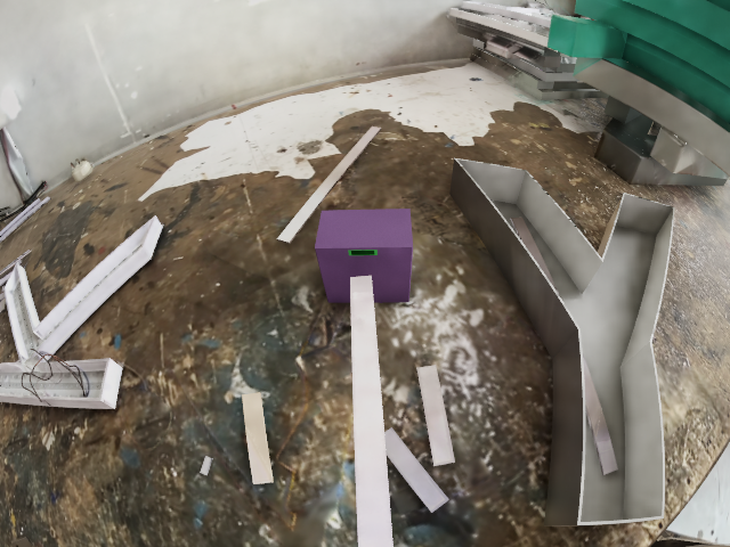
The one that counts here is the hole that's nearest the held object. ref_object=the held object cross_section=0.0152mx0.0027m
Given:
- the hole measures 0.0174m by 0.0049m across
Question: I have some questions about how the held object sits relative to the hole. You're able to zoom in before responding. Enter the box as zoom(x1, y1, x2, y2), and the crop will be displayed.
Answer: zoom(300, 240, 430, 370)
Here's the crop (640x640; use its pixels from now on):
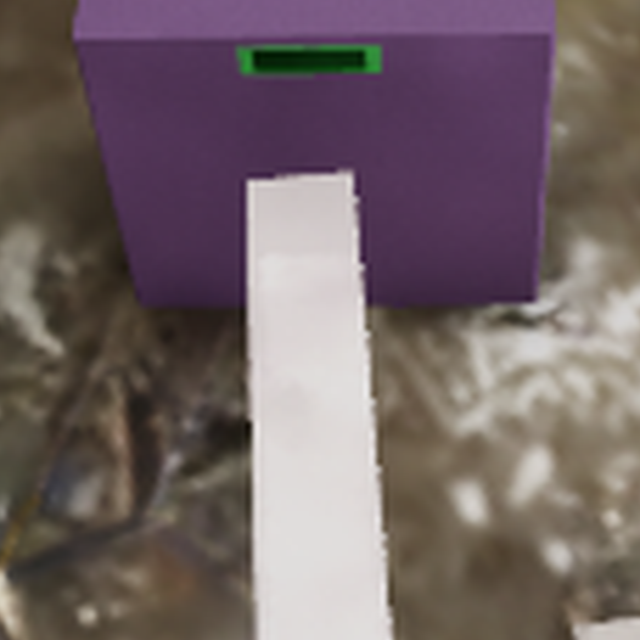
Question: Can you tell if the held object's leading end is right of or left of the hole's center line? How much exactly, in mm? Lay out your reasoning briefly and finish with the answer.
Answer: Leading end at [300, 183], hole at [309, 60]
Gap along the axis ≈ 22.0 mm
Pushed straight in, it lands at [306, 70]
Its miss has a component of 2.3 px left
Scale that way ≈ 6.57 px/mm
Offset = 2.3 / 6.57 = 0.4 mm
Answer: 0.4 mm left
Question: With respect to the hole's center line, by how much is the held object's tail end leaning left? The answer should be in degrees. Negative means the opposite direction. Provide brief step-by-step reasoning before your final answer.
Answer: Leading end at [300, 183]
50 mm back along its center line: [314, 457]
If it were straight, that would be at [283, 490]
The difference has a component of 29.1 px right
At about 7.93 px/mm, that's 29.1 / 7.93 = 3.7 mm
Its tail end leans asin(3.7 / 50) = 4° that way, so its leading end points left
Answer: -4
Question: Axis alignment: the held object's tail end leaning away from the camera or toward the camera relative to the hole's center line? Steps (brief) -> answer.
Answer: If it were straight, the held object would be seen about 52° from end-on
It's seen about 43° from end-on
Its tail end leans 52 - 43 = 9° toward the camera, so its leading end points away from the camera
Answer: Toward
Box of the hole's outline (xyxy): [251, 49, 367, 71]
